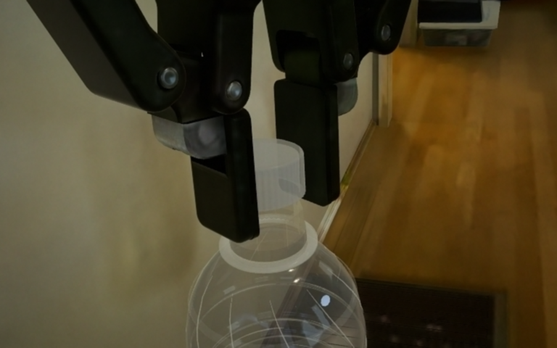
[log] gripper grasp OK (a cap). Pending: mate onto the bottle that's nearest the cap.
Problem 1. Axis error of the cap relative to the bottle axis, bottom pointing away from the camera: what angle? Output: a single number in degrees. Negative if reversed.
-7
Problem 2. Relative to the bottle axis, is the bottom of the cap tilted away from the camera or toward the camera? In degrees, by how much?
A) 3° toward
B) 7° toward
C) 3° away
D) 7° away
B
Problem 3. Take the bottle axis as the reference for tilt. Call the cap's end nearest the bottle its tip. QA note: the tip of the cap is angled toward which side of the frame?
Left
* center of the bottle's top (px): [265, 206]
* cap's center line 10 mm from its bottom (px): [257, 162]
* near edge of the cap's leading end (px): [260, 212]
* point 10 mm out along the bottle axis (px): [262, 178]
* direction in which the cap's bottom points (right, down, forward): [0.04, 0.93, 0.36]
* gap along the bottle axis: 4.5 mm
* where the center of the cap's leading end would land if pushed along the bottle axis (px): [259, 204]
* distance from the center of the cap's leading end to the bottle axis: 2.2 mm
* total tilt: 7°
